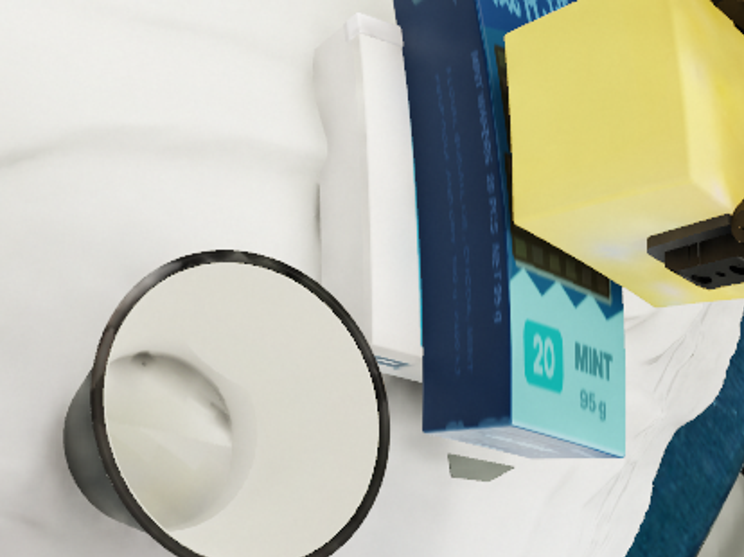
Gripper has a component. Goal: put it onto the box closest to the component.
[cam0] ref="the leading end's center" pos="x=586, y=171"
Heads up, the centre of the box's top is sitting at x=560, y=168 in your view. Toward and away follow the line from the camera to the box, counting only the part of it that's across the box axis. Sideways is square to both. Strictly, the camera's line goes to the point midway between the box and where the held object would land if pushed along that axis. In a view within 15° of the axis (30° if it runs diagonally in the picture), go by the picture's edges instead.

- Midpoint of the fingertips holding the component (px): x=663, y=149

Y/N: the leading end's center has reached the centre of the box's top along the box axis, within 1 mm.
No
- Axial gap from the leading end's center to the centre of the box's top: 10.7 mm
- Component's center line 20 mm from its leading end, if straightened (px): x=627, y=157
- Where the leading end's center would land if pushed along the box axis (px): x=565, y=179

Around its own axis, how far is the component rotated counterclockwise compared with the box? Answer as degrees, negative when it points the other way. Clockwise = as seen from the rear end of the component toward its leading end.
-5.7

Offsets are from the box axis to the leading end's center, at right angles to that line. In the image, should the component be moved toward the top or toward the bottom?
Top

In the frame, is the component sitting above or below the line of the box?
Below

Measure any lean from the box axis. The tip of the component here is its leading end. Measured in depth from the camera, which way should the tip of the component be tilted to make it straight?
Away from the camera

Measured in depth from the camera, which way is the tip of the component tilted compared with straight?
Toward the camera

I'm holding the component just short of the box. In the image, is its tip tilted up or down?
Up

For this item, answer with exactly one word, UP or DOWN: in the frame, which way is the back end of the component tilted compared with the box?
DOWN

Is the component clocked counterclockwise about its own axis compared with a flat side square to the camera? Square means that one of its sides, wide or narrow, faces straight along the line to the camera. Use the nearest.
No
